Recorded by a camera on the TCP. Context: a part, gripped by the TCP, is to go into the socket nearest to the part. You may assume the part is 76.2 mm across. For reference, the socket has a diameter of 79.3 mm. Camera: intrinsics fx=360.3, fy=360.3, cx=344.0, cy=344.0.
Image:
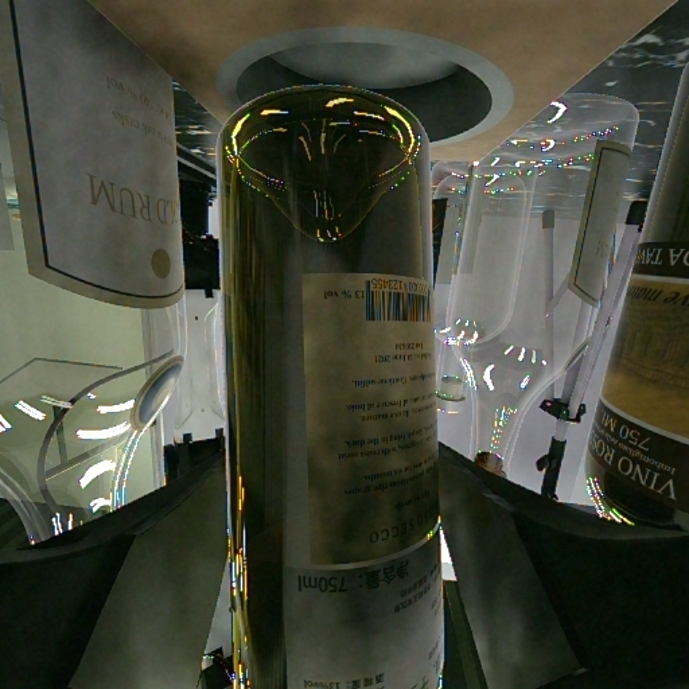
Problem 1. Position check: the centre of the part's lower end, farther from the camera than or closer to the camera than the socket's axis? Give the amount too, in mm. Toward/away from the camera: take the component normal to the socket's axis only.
14.8 mm farther
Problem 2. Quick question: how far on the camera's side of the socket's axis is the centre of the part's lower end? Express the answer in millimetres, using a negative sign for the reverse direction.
-14.8
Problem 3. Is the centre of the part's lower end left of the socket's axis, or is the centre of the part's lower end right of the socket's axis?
Left
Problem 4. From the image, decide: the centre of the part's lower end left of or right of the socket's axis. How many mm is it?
12.6 mm left
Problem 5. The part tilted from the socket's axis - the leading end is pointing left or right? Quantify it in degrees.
5 deg left
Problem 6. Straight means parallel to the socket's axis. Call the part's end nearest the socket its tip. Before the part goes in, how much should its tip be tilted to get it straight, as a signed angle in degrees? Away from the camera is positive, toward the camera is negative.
-15°
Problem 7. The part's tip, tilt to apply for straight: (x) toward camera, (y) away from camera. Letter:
x
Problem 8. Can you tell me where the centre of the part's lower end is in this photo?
[324, 151]
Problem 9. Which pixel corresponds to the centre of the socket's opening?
[362, 111]
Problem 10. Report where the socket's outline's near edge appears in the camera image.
[375, 43]
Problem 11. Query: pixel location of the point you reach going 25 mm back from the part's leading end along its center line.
[326, 218]
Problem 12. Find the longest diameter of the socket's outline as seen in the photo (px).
256
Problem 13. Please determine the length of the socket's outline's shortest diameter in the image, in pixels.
103
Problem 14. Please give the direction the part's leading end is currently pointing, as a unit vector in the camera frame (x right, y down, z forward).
[-0.03, -1.00, 0.00]
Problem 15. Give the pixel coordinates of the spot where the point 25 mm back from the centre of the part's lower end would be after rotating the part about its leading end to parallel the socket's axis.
[320, 222]
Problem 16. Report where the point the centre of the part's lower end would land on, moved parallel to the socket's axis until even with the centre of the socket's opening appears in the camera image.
[325, 124]
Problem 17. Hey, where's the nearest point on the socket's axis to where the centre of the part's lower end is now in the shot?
[360, 142]
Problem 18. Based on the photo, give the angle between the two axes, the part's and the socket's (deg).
15
